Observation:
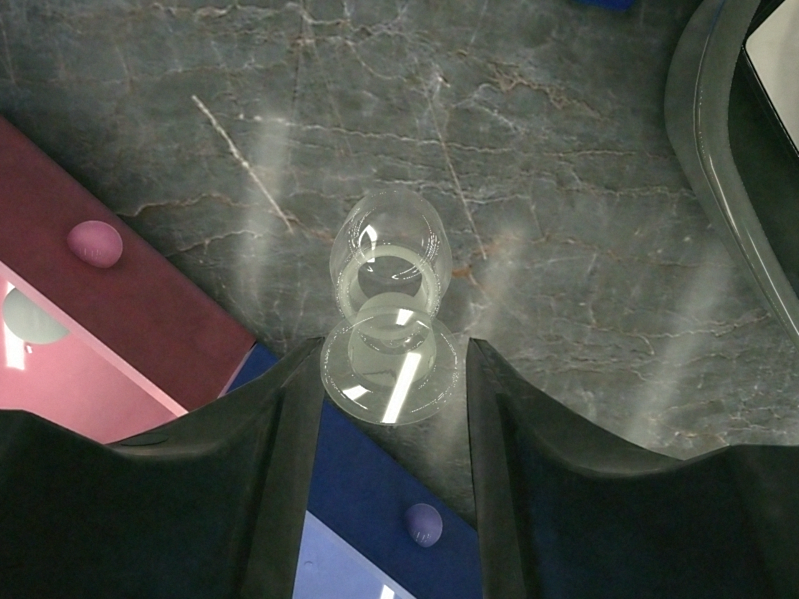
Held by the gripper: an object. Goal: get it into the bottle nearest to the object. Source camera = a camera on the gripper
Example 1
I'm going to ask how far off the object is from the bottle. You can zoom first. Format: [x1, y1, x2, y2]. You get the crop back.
[330, 220, 520, 410]
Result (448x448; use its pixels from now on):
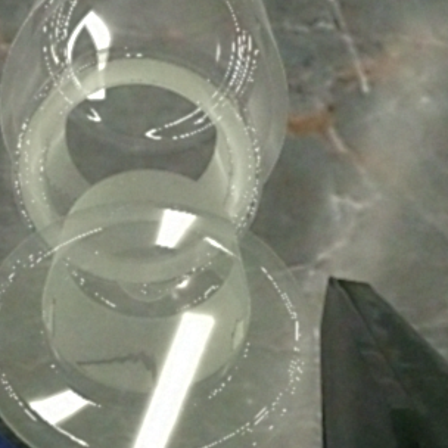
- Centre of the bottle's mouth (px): [137, 173]
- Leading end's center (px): [148, 246]
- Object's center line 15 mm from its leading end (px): [146, 314]
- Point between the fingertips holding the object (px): [145, 270]
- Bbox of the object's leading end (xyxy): [60, 169, 236, 318]
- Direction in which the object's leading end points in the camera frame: [0.01, -0.49, 0.87]
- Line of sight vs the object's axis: 32°
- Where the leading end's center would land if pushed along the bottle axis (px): [150, 215]
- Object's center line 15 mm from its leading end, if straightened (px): [145, 294]
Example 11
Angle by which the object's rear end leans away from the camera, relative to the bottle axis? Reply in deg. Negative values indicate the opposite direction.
10
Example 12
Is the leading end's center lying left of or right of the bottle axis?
Right
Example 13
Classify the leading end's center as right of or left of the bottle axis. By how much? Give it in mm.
2.2 mm right
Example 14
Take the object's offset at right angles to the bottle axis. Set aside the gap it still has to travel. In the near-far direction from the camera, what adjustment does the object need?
Move it nearer the camera.
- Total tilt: 10°
